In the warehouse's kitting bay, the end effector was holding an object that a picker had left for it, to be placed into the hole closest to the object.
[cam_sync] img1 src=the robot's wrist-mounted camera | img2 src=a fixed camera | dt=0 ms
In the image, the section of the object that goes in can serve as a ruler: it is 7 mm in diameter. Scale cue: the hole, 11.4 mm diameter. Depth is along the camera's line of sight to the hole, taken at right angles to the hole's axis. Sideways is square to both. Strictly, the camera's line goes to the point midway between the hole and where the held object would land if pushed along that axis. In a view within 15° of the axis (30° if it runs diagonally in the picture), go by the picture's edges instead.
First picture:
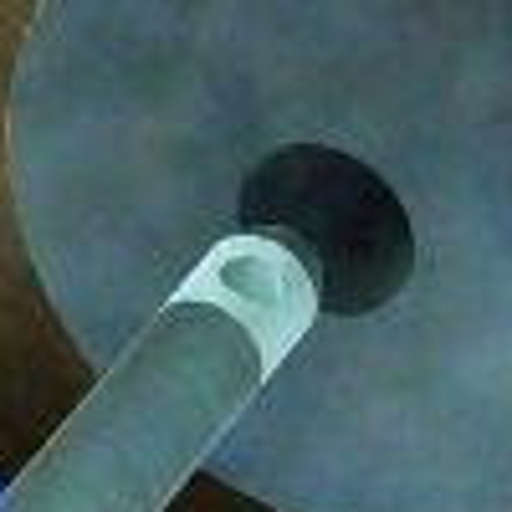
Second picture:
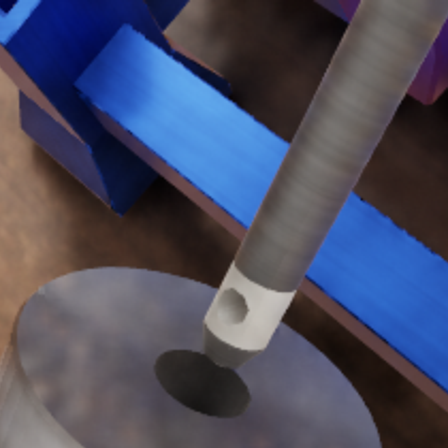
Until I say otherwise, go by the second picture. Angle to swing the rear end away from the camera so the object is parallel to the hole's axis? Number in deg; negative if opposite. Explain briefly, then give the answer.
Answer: Leading end at [222, 357]
30 mm back along its center line: [365, 82]
If it were straight, that would be at [368, 87]
The difference has a component of 4.0 px away from the camera
At about 3.41 px/mm, that's 4.0 / 3.41 = 1.2 mm
Its rear end leans asin(1.2 / 30) = 2° that way, so its leading end points towards the camera
So: -2

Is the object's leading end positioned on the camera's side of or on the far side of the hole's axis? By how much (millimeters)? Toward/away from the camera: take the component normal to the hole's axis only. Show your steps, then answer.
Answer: The second picture: leading end at [222, 357], hole at [202, 382]
The first picture: leading end at [285, 257], hole at [324, 230]
Let g be the gap along the axis, d the offset away from the second picture's camera, and s the offset to the right in the second picture
s ≈ 0.5 mm
In the second picture it looks 3.3 mm out along the axis: 0.85 g + 0.53 d = 3.3
In the first picture it looks -0.6 mm across the axis (right is positive): 0.65 d - 0.76 s = -0.6
Solving: g = 4.1 mm, d = -0.3 mm
So: 0.3 mm to the camera's side

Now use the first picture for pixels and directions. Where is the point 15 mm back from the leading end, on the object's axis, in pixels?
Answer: [169, 397]

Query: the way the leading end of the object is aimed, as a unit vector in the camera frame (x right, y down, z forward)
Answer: [0.49, -0.54, 0.68]

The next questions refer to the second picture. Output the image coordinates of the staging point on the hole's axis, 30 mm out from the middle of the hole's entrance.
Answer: [340, 128]

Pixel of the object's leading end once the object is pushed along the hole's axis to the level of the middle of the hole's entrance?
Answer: [206, 386]

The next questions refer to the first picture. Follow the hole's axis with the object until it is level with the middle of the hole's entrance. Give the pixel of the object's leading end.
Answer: [316, 223]
